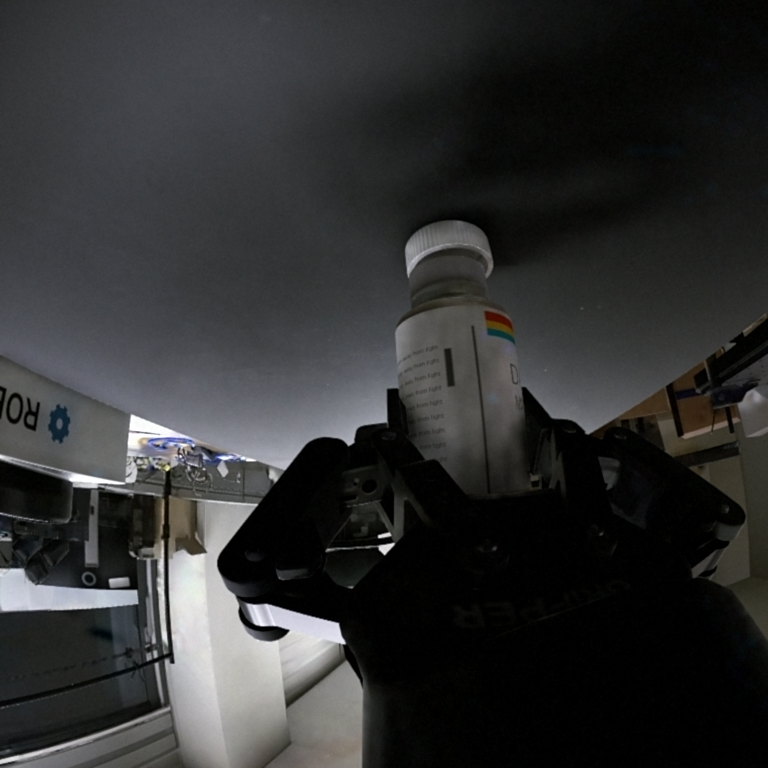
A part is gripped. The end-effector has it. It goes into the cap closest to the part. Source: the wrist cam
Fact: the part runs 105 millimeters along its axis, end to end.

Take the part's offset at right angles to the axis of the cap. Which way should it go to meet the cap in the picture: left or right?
Right
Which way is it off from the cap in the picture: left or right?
Left
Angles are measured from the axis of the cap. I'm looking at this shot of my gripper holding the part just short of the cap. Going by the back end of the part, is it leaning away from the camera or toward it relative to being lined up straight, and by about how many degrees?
Away from the camera, 4.4°
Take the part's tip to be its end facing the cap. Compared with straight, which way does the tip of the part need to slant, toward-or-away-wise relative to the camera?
Away from the camera
